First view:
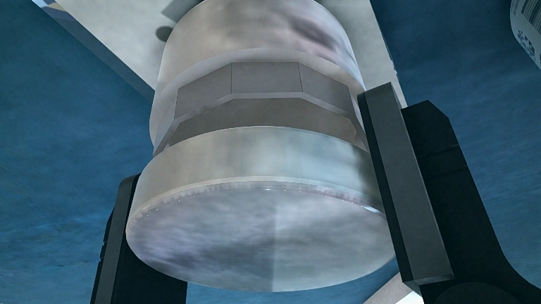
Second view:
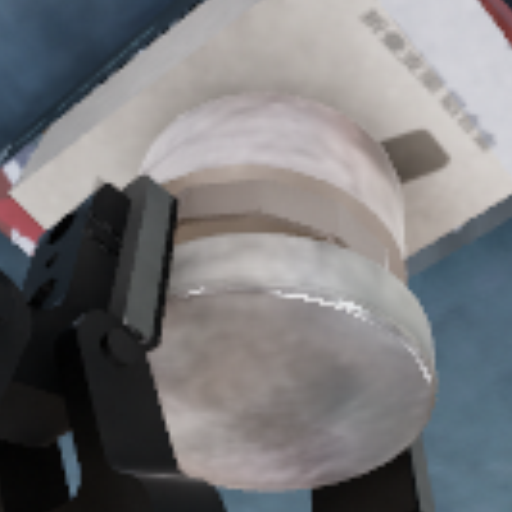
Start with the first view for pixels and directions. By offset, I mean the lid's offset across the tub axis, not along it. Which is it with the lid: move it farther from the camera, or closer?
Move it closer to the camera, 3 mm.
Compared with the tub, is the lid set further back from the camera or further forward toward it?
Further back
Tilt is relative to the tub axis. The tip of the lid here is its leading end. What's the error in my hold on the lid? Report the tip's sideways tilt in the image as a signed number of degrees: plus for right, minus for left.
4°
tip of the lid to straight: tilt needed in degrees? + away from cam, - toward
+2°
